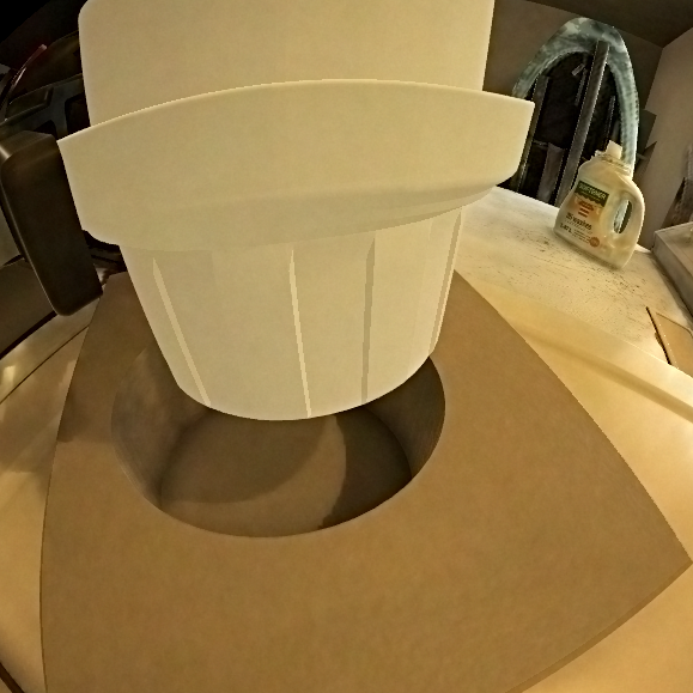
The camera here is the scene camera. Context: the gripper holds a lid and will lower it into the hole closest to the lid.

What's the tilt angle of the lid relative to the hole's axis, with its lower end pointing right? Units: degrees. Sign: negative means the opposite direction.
5

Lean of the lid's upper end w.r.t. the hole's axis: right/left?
left

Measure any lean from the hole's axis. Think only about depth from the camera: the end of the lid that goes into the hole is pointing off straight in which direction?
Away from the camera

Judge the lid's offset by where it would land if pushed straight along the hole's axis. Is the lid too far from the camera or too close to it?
Too far from the camera, by 12.4 mm.

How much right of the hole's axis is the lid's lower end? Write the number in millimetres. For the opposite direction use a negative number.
5.5

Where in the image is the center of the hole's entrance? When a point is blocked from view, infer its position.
(274, 377)

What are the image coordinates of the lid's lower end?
(300, 318)

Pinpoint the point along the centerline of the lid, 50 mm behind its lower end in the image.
(285, 69)

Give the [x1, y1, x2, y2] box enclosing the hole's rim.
[111, 293, 445, 537]

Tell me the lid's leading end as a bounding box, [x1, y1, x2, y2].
[167, 257, 438, 425]

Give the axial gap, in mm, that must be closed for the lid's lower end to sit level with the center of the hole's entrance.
5.5 mm

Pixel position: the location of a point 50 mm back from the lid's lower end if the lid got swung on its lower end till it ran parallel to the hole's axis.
(316, 69)

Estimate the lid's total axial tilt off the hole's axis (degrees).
6°
